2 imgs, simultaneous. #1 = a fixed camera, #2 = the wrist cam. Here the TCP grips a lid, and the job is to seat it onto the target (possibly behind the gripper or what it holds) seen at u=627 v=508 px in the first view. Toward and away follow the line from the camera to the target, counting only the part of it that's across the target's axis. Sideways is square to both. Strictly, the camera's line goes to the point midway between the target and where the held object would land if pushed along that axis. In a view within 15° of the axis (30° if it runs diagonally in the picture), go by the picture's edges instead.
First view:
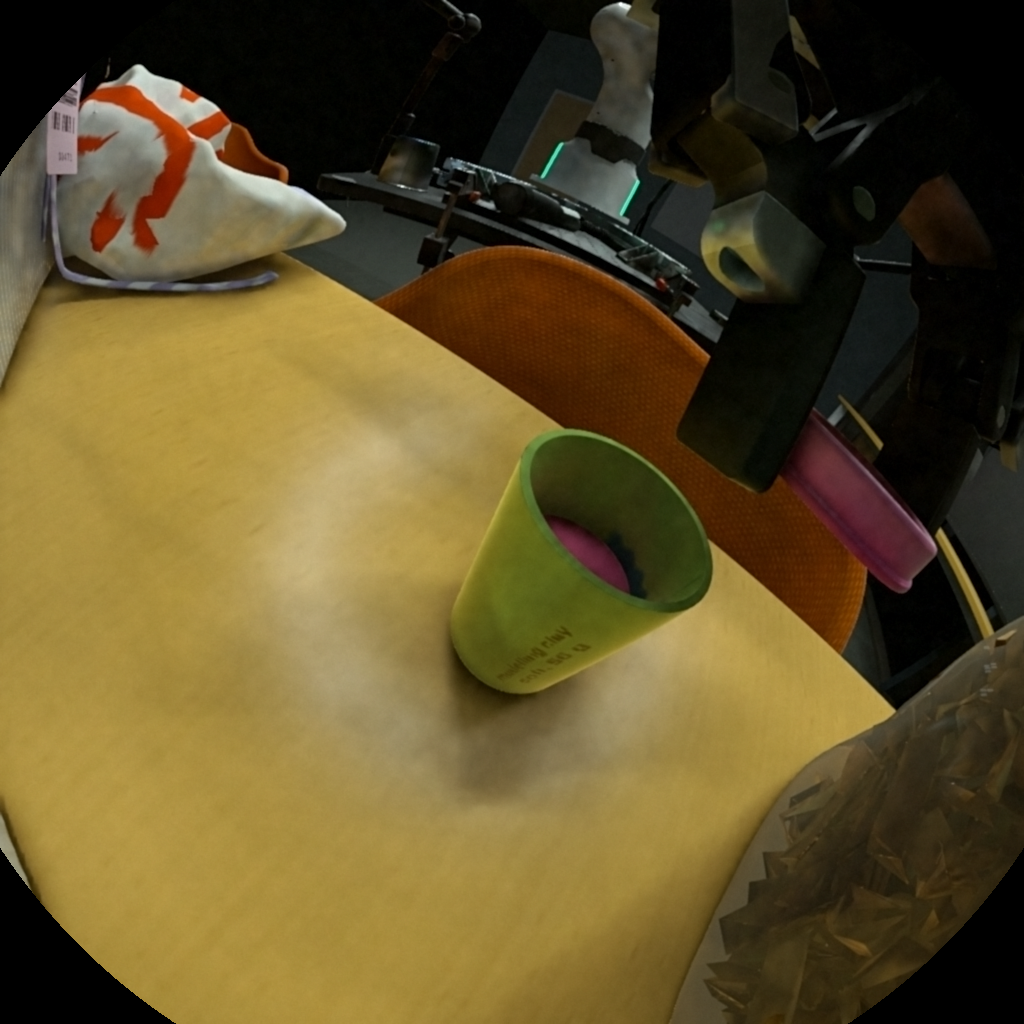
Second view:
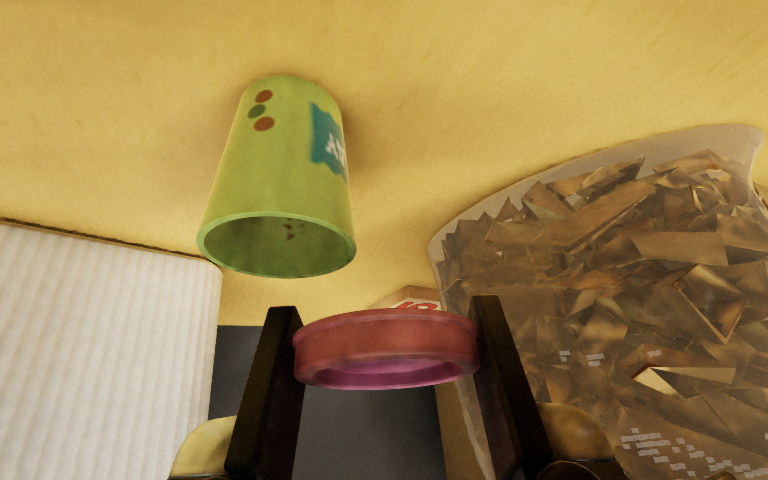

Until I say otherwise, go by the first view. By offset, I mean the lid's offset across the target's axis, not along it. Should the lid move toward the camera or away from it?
toward

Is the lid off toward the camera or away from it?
away

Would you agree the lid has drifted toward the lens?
No

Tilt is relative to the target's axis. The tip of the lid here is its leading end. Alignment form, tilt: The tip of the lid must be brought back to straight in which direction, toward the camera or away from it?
The tip must be brought back 3.2° away from the camera.

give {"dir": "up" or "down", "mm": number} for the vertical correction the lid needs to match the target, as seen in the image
{"dir": "up", "mm": 24.7}

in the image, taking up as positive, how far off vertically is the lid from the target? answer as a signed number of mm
-24.7 mm

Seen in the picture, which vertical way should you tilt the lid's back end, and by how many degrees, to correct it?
Down, 3.6°

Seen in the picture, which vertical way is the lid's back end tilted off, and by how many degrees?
Up, 3.6°
